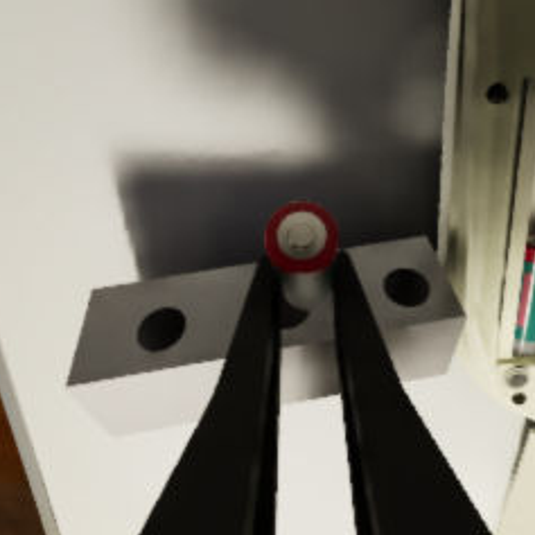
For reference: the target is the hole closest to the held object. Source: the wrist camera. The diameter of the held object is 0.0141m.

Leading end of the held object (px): (307, 285)
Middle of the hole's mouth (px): (287, 307)
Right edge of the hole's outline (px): (310, 304)
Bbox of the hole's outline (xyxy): [263, 287, 310, 328]
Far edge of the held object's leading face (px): (303, 261)
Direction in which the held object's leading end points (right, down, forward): [0.02, 0.43, 0.90]
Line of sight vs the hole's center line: 33 degrees
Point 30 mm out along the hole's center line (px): (279, 249)
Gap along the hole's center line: 20.7 mm
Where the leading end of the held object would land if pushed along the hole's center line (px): (310, 323)

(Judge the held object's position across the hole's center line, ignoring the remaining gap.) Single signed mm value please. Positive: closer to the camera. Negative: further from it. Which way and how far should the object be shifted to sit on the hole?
-7.0

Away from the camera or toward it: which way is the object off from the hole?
toward

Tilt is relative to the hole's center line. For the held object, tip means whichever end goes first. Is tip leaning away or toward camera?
away

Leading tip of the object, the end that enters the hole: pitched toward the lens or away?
Away

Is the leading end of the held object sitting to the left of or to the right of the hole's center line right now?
Right

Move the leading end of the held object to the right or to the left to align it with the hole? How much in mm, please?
Left, 6.9 mm
